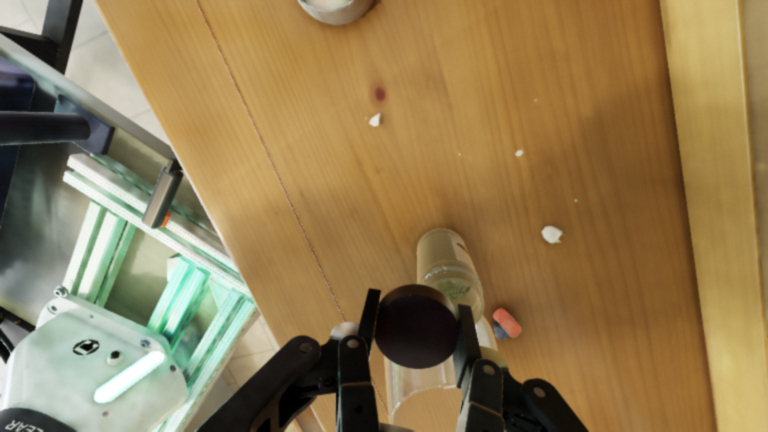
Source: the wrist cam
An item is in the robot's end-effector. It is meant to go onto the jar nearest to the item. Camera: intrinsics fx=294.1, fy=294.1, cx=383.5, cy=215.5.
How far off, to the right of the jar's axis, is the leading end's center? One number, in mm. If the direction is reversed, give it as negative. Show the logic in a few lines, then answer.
Leading end at (415, 320), jar at (451, 306)
Gap along the axis ≈ 19.0 mm
Pushed straight on, it lands at (415, 300)
Its miss has a component of 35.1 px to the left
Scale that way ≈ 1.67 px/mm
Offset = 35.1 / 1.67 = 21.0 mm
=> -21.0
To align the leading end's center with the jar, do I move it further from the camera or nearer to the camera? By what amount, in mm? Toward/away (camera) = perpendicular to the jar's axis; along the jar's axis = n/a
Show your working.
Leading end at (415, 320), jar at (451, 306)
Gap along the axis ≈ 19.0 mm
Pushed straight on, it lands at (415, 300)
Its miss has a component of 7.5 px nearer to the camera
Scale that way ≈ 1.44 px/mm
Offset = 7.5 / 1.44 = 5.2 mm
=> 5.2 mm further
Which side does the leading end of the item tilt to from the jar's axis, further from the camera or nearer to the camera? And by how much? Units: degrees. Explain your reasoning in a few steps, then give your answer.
If it were straight, the item would be seen about 36° from end-on
It's seen about 35° from end-on
Its tail end leans 36 - 35 = 1° nearer to the camera, so its leading end points further from the camera
=> 1° further
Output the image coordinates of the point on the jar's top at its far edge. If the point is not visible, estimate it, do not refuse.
(453, 333)
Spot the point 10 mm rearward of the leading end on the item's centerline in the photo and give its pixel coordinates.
(415, 331)
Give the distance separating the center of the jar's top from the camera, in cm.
19.0 cm
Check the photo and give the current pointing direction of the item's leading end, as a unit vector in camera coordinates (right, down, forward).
[0.10, -0.27, 0.96]
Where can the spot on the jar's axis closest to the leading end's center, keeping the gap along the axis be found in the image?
(455, 326)
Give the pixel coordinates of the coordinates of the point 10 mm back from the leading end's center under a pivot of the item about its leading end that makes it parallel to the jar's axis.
(415, 332)
